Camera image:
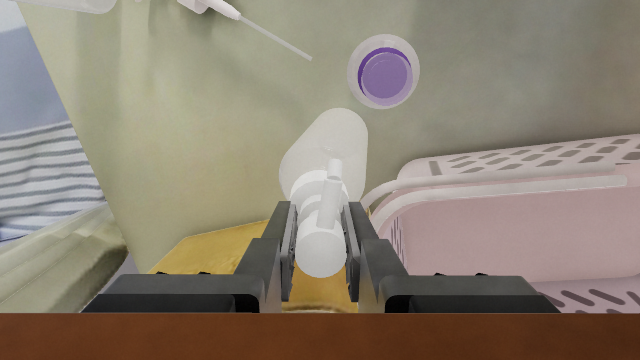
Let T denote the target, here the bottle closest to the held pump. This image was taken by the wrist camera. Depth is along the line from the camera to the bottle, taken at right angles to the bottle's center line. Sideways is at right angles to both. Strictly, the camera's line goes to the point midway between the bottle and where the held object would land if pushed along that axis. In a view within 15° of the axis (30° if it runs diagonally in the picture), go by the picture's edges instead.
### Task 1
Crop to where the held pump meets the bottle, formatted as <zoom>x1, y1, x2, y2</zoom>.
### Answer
<zoom>230, 140, 400, 310</zoom>
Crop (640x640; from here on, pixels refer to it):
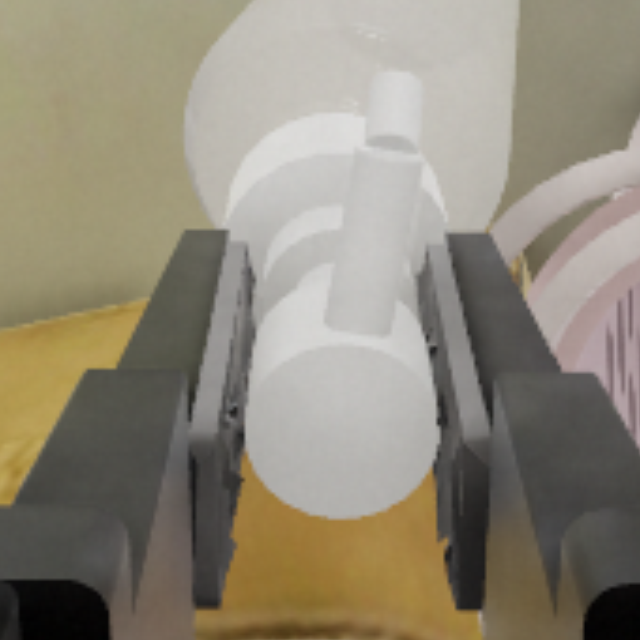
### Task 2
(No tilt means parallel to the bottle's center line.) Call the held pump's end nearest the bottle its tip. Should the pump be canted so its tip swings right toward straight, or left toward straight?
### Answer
Right
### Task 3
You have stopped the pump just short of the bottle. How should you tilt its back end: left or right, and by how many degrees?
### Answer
Left, 7°
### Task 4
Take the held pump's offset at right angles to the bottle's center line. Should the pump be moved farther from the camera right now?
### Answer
Yes
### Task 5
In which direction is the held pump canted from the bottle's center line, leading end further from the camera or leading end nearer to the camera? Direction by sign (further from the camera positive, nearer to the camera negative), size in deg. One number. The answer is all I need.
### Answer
+7
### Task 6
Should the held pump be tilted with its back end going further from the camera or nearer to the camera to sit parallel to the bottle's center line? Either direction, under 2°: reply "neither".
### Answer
Further
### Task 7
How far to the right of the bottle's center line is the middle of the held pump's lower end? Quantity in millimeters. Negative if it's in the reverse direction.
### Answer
+2.2
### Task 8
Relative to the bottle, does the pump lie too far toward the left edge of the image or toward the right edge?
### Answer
It lies too far toward the right edge.
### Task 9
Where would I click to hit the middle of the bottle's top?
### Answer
(330, 179)
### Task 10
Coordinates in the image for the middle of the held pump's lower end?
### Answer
(334, 215)
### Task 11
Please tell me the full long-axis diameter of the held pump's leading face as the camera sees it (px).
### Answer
216
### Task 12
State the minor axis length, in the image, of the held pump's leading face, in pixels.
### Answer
204
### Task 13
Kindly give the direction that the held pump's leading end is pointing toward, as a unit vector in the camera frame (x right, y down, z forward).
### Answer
[-0.02, -0.26, 0.96]
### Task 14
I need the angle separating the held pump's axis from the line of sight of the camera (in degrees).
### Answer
18
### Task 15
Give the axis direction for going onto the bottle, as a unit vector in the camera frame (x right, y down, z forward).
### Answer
[0.14, -0.33, 0.93]
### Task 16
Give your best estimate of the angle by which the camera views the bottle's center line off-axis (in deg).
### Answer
22
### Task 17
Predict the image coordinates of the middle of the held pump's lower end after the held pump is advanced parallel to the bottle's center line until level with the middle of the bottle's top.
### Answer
(355, 162)
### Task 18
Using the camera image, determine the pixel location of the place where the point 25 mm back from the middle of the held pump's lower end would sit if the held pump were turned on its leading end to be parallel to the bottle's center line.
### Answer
(298, 311)
